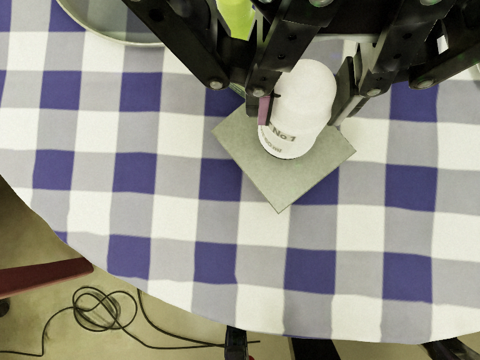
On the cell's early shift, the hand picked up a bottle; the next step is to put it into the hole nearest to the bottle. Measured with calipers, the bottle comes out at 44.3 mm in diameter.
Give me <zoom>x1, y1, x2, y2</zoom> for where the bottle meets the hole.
<zoom>230, 60, 360, 190</zoom>
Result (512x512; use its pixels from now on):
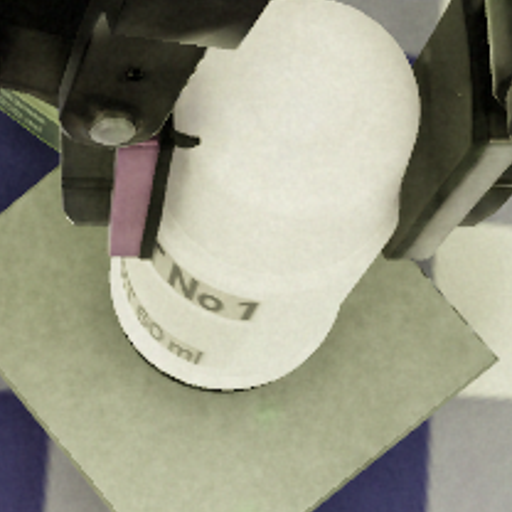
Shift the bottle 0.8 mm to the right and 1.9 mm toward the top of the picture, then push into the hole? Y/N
No. Swing the bottle's back end 3° to the left and 6° toward the bottom of the picture, pivoting on its bottom. Then make that move, and slide it straight in.
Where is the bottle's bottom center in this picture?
(224, 278)
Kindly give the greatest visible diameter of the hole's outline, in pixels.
222 px
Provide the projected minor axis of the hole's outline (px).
215 px
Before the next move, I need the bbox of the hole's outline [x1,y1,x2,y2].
[113, 175, 334, 392]
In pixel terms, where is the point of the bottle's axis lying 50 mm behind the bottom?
(275, 164)
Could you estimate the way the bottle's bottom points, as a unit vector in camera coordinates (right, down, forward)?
[0.03, 0.15, 0.99]
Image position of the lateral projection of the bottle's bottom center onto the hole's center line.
(229, 268)
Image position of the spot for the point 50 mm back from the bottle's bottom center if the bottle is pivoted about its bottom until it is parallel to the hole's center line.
(256, 201)
